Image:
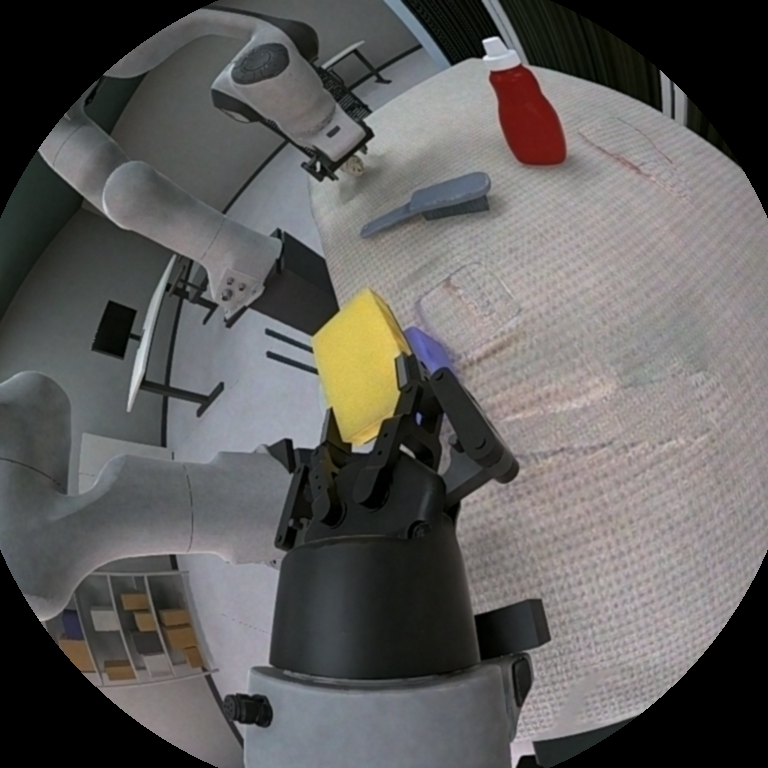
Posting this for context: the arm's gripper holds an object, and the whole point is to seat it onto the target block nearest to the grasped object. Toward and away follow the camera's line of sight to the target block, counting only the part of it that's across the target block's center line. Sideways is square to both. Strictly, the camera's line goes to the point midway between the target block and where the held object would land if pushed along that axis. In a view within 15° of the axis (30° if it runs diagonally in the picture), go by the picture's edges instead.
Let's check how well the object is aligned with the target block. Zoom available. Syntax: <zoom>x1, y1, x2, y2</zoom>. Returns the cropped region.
<zoom>300, 270, 510, 480</zoom>
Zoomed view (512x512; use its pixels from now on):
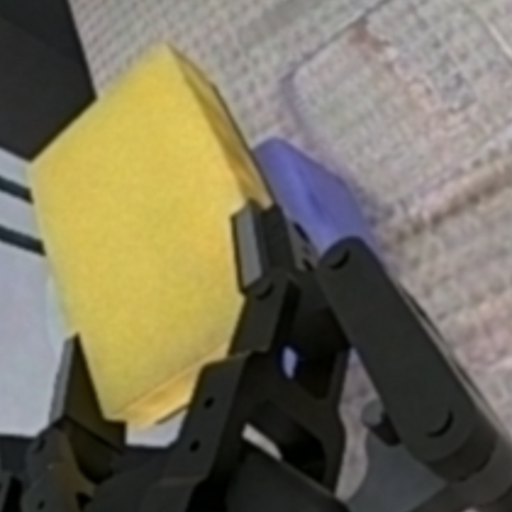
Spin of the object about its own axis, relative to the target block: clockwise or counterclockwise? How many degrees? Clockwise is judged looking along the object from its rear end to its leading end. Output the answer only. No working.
3° counterclockwise
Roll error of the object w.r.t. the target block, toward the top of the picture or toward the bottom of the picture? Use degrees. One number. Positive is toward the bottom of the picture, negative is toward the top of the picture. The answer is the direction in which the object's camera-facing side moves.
-3
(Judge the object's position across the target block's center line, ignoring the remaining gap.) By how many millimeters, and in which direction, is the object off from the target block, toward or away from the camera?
6 mm away from the camera
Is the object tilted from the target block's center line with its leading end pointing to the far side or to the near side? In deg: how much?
2° to the near side
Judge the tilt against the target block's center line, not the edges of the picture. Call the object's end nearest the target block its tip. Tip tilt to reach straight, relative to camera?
2° away from the camera.
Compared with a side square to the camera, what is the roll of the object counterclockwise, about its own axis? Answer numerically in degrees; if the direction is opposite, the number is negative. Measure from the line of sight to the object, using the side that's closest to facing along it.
-36
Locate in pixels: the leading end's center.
[188, 245]
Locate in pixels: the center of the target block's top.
[226, 263]
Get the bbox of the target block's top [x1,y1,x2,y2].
[127, 131, 352, 399]
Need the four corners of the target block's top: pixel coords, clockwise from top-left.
[127, 234], [272, 131], [352, 300], [178, 399]
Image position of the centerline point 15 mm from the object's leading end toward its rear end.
[159, 231]
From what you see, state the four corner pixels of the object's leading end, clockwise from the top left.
[83, 194], [216, 82], [334, 317], [157, 427]
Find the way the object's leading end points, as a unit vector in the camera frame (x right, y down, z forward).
[0.58, 0.24, 0.78]
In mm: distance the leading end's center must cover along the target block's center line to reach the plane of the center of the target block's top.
15 mm
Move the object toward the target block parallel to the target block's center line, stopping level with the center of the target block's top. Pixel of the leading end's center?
[213, 256]
